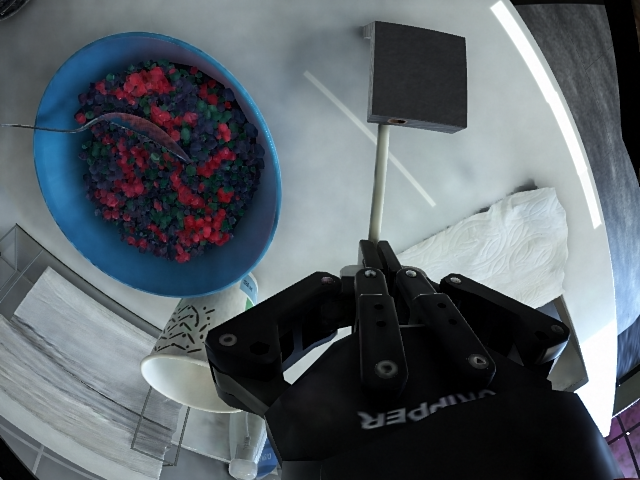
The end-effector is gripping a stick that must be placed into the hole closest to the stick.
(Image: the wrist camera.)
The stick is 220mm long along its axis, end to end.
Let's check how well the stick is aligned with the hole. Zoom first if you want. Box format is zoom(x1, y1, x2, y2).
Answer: zoom(340, 100, 440, 200)
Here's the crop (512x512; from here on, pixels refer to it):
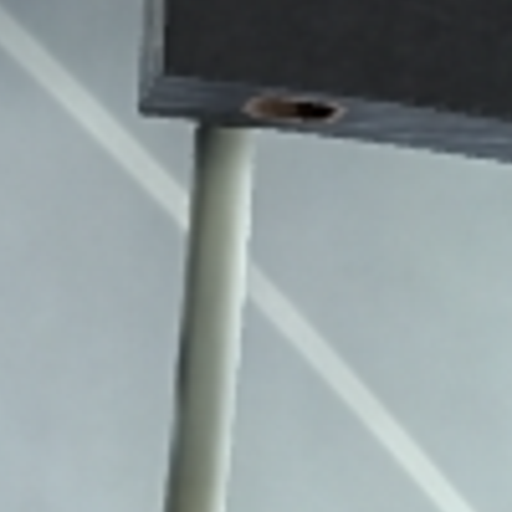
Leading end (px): (225, 122)
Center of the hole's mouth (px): (293, 110)
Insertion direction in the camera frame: [0.07, -0.98, -0.17]
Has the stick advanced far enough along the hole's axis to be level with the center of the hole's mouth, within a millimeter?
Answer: Yes
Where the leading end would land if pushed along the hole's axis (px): (225, 116)
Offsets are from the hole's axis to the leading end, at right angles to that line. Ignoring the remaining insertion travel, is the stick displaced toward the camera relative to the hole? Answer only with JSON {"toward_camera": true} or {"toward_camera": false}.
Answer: {"toward_camera": false}
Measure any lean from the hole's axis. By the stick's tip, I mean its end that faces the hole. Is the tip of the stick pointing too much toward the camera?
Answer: Yes
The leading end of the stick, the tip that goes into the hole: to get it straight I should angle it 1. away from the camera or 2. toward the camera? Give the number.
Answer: 1
